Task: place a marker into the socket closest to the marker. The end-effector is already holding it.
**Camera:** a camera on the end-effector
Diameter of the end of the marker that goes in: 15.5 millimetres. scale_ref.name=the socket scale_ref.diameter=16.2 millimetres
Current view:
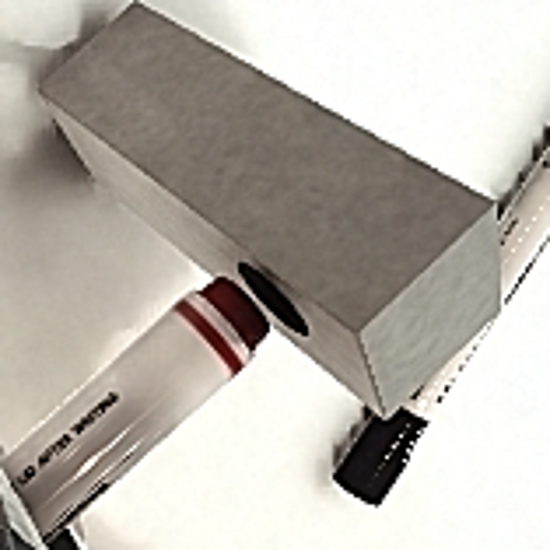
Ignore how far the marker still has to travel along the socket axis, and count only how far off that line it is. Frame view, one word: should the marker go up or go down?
down
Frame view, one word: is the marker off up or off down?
up
